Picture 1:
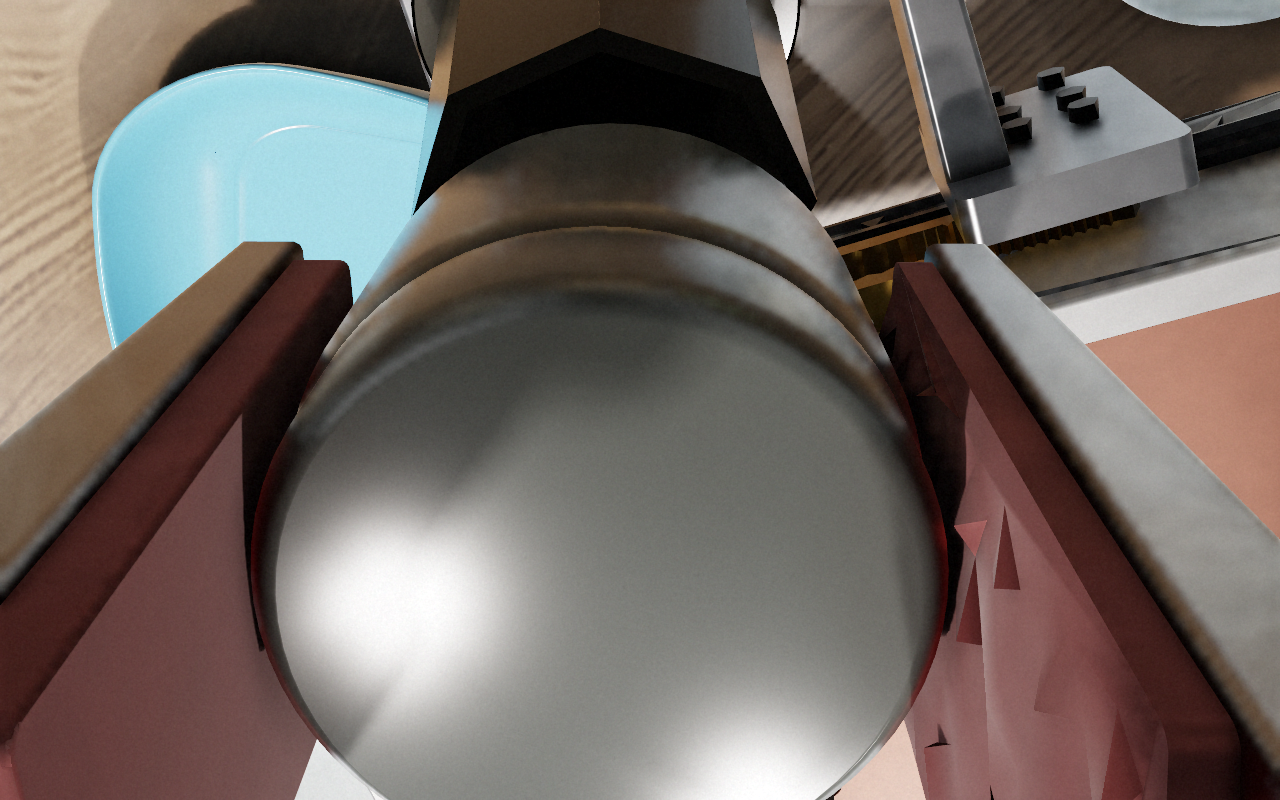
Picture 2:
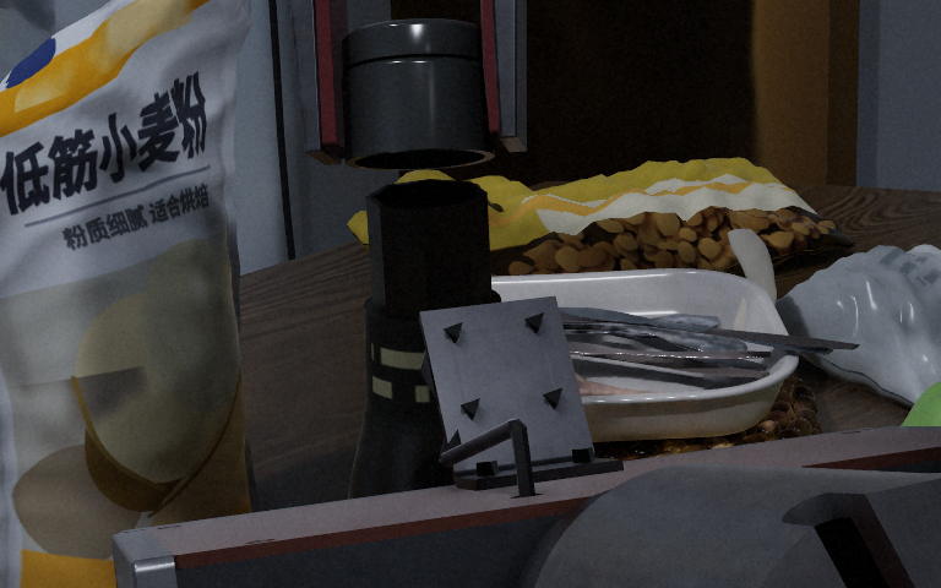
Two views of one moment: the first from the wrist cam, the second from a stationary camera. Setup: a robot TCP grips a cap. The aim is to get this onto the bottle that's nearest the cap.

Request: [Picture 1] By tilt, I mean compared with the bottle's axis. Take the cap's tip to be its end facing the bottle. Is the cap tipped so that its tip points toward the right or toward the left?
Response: Its tip points toward the right.
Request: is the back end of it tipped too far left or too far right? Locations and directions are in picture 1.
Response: left
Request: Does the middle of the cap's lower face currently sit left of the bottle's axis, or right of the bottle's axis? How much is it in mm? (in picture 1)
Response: 0.3 mm left
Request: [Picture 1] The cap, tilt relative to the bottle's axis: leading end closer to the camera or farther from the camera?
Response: Farther
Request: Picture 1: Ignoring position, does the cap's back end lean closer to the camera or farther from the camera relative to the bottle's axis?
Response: Closer
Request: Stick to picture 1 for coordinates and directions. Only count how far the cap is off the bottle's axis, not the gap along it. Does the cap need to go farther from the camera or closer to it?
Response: Closer to the camera, by 5.8 mm.
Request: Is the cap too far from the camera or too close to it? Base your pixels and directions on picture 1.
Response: Too far from the camera, by 5.8 mm.
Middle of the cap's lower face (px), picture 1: (615, 375)
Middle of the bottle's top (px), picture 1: (613, 212)
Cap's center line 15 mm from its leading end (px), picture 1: (607, 488)
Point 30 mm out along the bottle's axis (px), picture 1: (627, 600)
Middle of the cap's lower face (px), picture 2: (420, 160)
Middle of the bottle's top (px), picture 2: (426, 194)
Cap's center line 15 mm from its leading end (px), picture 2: (416, 88)
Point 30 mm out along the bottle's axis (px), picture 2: (418, 54)
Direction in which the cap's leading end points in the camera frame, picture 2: [0.05, 1.00, -0.07]
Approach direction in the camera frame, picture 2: [0.05, 0.95, 0.31]
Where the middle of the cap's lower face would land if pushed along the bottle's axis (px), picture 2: (422, 201)
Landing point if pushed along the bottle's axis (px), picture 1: (612, 282)
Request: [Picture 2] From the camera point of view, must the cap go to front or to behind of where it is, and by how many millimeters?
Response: To behind, 5.7 mm
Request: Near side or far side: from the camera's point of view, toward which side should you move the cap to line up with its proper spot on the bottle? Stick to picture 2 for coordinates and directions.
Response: Far side
